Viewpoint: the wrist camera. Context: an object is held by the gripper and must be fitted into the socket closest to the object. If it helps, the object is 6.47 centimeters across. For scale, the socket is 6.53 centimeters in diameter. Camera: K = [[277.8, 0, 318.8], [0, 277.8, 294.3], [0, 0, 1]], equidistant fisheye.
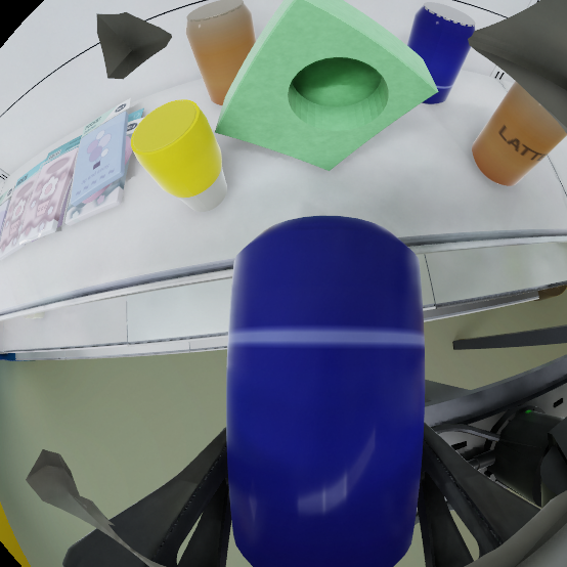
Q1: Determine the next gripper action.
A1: Shift the object 8.8 mm right and 26.0 mm away from the camera. Then push it straight in.
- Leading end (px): (326, 250)
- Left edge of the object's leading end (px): (254, 252)
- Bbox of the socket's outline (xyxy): [288, 57, 388, 130]
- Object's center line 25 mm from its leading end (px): (326, 319)
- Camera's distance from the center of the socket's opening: 19.6 cm
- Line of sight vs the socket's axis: 38 deg
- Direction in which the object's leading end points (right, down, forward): [0.01, -0.97, 0.23]
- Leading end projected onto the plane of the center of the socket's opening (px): (322, 66)
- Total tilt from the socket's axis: 2 deg
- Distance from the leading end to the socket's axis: 27.4 mm
